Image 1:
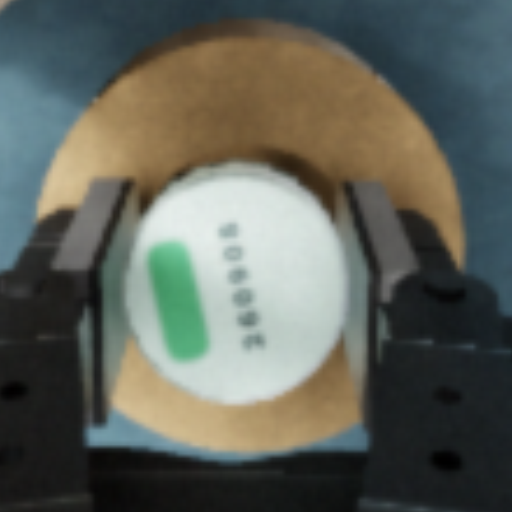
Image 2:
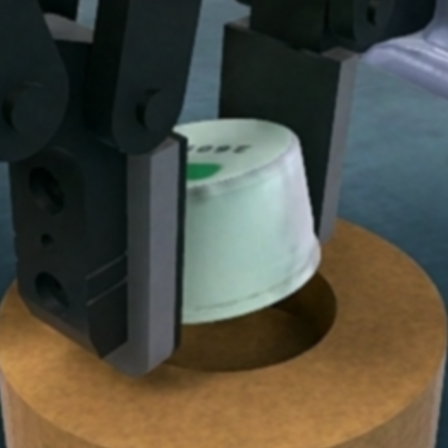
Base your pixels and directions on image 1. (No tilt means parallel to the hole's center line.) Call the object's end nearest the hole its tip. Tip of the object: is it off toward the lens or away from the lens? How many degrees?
Away from the lens, 11.1°
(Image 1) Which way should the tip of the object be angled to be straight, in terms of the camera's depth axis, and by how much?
Toward the camera, 11.1°
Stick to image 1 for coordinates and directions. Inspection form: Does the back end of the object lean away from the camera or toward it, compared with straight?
The back end leans 11.1° toward the camera.
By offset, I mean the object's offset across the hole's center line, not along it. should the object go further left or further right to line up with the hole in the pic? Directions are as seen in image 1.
further right
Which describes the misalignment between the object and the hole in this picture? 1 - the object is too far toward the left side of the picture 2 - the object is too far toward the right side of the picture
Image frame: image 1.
1
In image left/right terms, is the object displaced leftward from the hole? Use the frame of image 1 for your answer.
Yes
